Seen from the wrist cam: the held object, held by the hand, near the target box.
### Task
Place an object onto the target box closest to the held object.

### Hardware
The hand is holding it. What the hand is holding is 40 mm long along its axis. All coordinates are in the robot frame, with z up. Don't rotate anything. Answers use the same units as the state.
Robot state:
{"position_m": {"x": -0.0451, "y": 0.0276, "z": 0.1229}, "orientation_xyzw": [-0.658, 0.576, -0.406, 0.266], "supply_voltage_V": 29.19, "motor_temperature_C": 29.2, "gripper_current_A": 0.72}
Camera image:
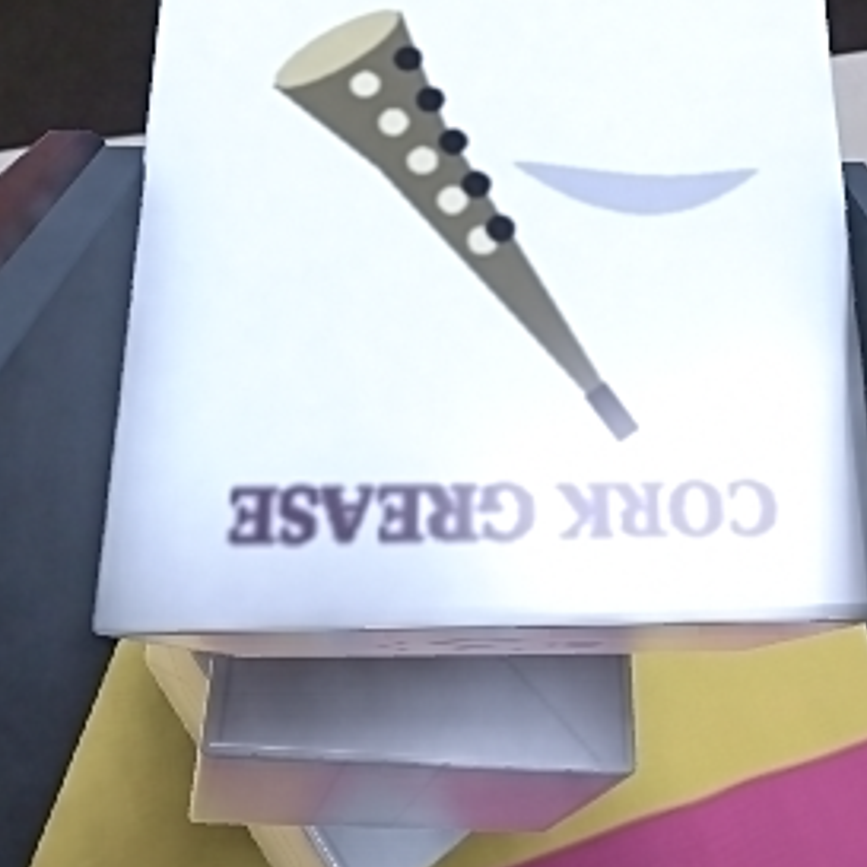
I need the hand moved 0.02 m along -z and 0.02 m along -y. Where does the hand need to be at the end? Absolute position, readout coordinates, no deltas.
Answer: {"x": -0.0451, "y": 0.0076, "z": 0.1029}
